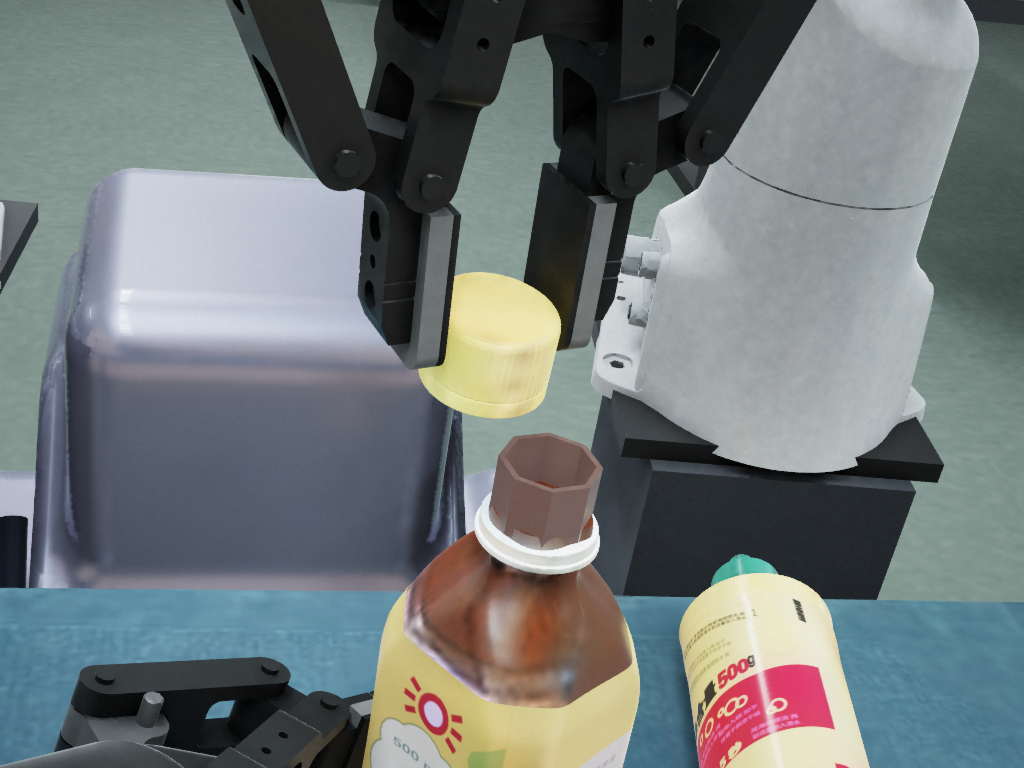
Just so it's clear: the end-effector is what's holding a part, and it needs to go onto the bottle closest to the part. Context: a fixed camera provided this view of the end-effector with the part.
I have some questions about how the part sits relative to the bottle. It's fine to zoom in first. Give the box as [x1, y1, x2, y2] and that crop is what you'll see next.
[270, 230, 680, 640]
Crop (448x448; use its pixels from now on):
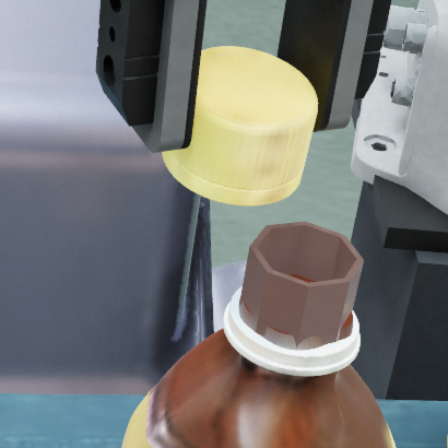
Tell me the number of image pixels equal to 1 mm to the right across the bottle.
4.7
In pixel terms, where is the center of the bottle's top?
[307, 253]
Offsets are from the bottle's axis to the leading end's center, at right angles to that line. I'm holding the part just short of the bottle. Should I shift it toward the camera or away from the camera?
I should shift it toward the camera.
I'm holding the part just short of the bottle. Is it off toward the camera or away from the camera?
It's off away from the camera.
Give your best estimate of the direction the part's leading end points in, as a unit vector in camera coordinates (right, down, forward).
[-0.19, 0.78, 0.59]
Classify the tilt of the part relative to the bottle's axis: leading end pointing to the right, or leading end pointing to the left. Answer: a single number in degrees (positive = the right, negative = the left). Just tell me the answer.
-3
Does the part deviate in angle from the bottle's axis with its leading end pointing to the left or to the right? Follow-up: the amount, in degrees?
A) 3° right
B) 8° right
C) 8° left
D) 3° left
D
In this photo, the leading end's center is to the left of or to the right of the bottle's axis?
Left
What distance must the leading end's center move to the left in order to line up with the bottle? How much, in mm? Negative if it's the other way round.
-19
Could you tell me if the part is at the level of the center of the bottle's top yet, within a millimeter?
No
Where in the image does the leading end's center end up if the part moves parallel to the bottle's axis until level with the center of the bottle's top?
[221, 234]
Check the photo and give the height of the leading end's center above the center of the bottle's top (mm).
19
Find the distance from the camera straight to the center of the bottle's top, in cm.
32.1 cm
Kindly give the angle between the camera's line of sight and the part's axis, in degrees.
54
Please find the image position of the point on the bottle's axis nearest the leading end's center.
[321, 179]
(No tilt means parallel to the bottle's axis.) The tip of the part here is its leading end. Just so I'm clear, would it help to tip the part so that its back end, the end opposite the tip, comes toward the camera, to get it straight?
No
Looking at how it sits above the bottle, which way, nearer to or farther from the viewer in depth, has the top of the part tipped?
Toward the viewer
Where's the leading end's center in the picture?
[233, 160]
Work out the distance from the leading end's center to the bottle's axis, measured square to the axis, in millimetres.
19
